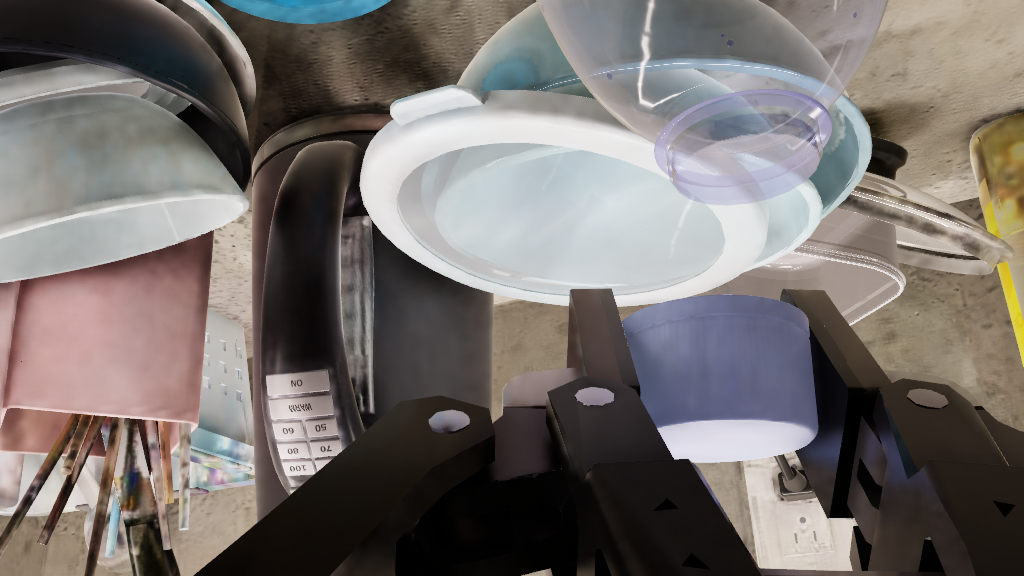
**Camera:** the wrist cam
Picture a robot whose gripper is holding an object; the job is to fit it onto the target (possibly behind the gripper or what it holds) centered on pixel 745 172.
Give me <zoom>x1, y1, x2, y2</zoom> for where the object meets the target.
<zoom>460, 50, 970, 560</zoom>
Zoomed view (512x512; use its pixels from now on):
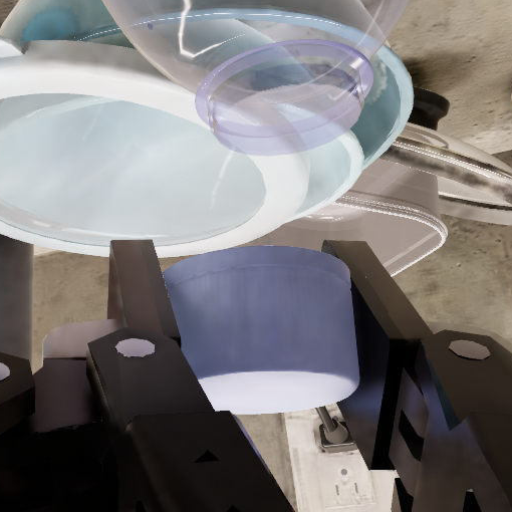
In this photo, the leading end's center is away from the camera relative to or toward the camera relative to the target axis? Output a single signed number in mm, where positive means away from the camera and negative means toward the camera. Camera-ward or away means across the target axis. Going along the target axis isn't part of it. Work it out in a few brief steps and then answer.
Leading end at (251, 279), target at (286, 122)
Gap along the axis ≈ 29.7 mm
Pushed straight on, it lands at (228, 117)
Its miss has a component of 15.0 px toward the camera
Scale that way ≈ 2.79 px/mm
Offset = 15.0 / 2.79 = 5.4 mm
Answer: -5.4
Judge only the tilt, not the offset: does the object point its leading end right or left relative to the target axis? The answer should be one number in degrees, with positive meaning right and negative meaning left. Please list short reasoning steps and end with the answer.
Leading end at (251, 279)
10 mm back along its center line: (255, 340)
If it were straight, that would be at (259, 340)
The difference has a component of 3.5 px left
At about 6.57 px/mm, that's 3.5 / 6.57 = 0.5 mm
Its rear end leans asin(0.5 / 10) = 3° that way, so its leading end points right
Answer: 3
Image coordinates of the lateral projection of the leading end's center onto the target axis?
(312, 283)
